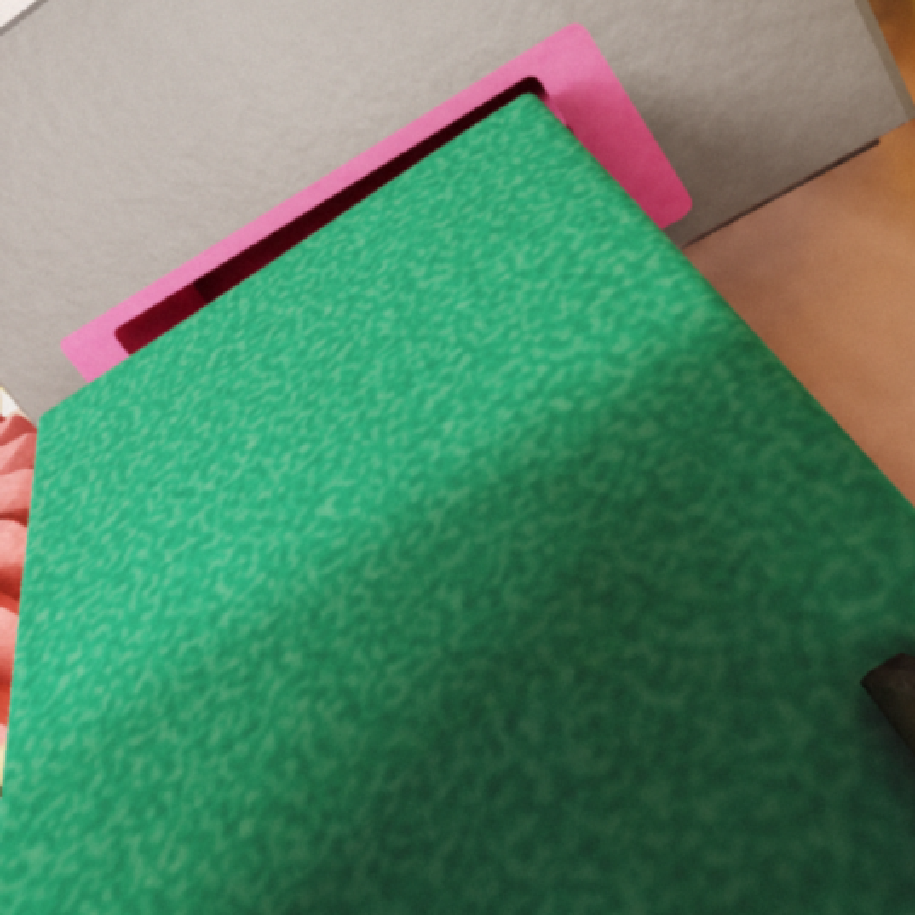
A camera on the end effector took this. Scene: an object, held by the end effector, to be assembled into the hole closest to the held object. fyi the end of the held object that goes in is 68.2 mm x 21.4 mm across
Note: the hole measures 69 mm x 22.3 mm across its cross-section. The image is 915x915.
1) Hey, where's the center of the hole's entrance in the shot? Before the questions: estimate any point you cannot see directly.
(359, 280)

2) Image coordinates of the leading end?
(337, 308)

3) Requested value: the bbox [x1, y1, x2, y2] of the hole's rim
[110, 64, 630, 459]

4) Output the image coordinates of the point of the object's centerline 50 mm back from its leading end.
(443, 637)

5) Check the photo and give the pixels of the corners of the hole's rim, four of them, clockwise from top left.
(110, 332), (540, 64), (630, 223), (209, 459)

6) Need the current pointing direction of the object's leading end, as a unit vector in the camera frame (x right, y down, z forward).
[-0.33, -0.58, 0.74]

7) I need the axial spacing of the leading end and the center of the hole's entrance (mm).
13 mm

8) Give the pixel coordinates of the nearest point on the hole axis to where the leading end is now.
(331, 310)

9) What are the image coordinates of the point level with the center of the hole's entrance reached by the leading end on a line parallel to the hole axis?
(365, 277)

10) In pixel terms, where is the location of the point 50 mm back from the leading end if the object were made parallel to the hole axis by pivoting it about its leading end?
(145, 522)

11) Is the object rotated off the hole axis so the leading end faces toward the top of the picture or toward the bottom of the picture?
Up

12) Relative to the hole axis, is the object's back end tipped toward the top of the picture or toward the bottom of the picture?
Down

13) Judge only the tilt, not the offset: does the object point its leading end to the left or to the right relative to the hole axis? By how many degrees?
Left, 23°

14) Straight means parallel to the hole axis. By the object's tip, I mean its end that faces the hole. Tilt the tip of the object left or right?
Right

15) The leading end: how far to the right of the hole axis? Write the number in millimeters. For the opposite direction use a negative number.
1

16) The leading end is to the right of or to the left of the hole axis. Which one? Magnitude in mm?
Right, 1 mm

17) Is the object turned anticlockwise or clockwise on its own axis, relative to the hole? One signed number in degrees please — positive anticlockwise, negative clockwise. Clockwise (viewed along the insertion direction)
-1

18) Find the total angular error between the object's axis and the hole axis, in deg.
28°
